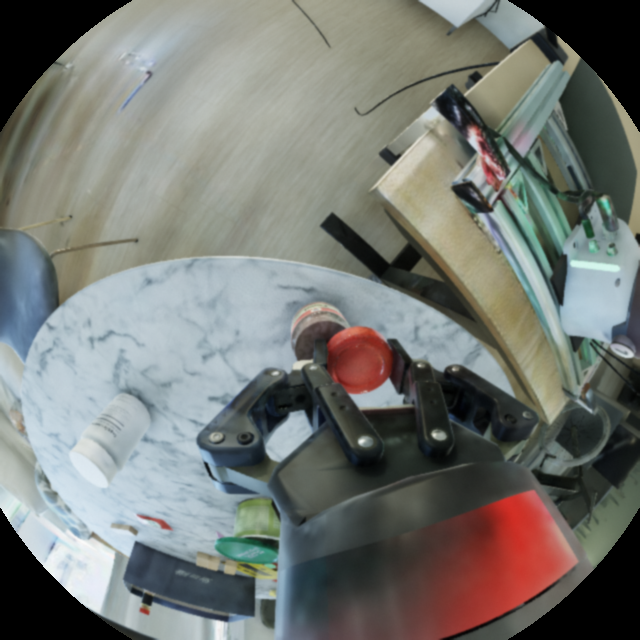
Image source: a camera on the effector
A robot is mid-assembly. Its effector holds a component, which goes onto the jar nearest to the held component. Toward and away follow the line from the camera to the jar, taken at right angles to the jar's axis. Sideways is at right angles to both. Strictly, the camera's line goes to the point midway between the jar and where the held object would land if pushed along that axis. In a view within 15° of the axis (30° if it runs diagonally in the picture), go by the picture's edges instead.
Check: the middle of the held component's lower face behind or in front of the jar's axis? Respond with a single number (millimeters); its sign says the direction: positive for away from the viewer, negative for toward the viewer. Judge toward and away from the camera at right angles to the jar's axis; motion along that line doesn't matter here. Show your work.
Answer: Leading end at [357, 356], jar at [324, 349]
Gap along the axis ≈ 7.3 mm
Pushed straight on, it lands at [354, 352]
Its miss has a component of 14.7 px away from the viewer
Scale that way ≈ 1.34 px/mm
Offset = 14.7 / 1.34 = 11.0 mm
Final answer: 11.0

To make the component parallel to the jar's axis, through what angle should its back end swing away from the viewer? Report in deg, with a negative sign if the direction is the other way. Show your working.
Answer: If it were straight, the component would be seen about 29° from end-on
It's seen about 32° from end-on
Its back end leans 32 - 29 = 3° away from the viewer, so its leading end points toward the viewer
Final answer: -3

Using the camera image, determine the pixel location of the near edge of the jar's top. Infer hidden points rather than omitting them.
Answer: [312, 323]

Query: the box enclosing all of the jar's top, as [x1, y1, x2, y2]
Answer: [294, 321, 354, 375]

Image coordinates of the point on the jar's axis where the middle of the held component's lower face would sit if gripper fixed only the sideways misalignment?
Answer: [326, 354]
